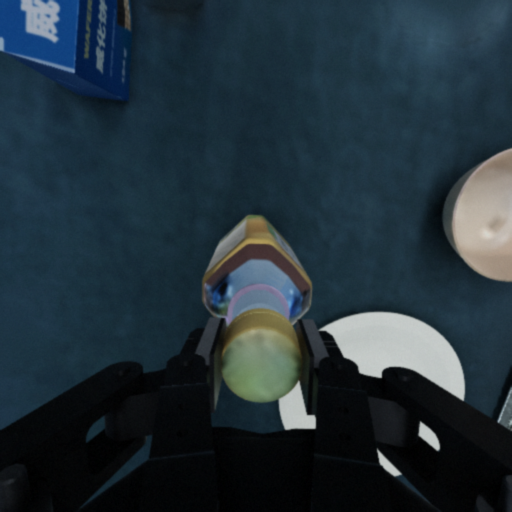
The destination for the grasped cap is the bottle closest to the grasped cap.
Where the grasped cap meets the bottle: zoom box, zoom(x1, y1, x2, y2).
zoom(190, 250, 330, 390)
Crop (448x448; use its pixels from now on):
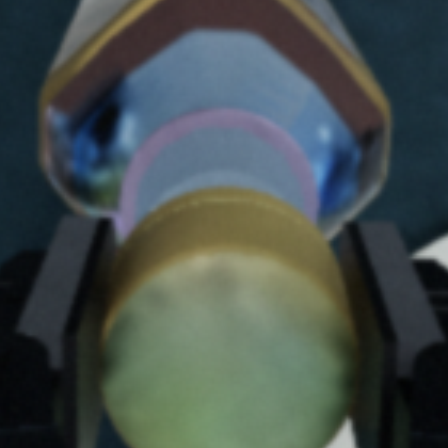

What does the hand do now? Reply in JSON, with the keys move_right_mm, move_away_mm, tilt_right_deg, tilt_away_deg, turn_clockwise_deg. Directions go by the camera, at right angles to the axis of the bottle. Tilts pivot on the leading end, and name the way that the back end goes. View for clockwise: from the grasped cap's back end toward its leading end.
{"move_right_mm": -0.2, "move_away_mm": 2.1, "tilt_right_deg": 1, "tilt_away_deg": 1, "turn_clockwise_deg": 0}
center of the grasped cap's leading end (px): (225, 296)
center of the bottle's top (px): (222, 253)
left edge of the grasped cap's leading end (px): (108, 301)
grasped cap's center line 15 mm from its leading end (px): (226, 349)
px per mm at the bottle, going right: 6.5
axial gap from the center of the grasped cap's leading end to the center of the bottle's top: 19.2 mm
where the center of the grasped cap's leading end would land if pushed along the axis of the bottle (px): (222, 240)
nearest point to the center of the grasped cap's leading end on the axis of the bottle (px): (225, 311)
